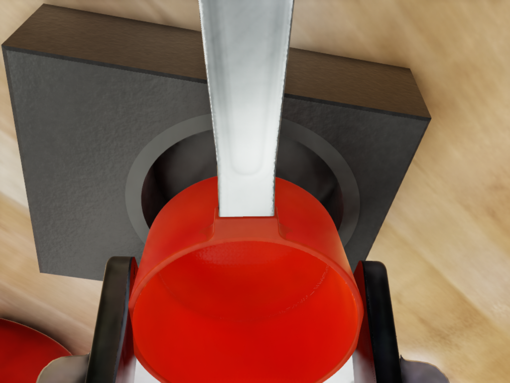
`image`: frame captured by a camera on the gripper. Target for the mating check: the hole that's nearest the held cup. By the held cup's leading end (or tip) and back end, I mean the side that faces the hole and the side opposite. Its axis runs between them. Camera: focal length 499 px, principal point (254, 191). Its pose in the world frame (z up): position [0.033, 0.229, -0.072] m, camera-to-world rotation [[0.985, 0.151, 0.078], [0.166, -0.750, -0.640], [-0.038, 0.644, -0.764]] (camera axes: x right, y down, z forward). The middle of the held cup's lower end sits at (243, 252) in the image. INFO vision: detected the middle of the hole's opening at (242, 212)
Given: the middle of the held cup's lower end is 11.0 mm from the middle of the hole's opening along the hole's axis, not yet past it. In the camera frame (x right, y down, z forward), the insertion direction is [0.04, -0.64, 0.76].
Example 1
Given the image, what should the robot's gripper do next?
Swing the held cup's back end 4.0° to the left and 8.7° away from the viewer, pivoting on its leading end. Shift the held cup 6.8 mm toward the viewer. Then slide it straight in.
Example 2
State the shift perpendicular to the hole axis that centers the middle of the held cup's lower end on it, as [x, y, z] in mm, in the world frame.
[-2.0, 6.7, 0.0]
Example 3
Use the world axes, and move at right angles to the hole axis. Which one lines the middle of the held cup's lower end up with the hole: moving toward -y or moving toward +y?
+y
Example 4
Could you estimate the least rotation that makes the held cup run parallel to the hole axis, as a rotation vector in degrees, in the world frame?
[9, -3, 0]
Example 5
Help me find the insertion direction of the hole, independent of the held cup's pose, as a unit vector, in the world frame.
[0.00, 0.00, -1.00]
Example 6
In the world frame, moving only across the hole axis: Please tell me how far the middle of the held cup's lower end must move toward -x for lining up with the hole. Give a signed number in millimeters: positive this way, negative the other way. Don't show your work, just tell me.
2.0
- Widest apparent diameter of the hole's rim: 203 px
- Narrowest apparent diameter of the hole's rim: 150 px
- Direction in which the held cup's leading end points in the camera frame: [-0.04, -0.53, 0.85]
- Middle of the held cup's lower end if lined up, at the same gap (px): (239, 236)
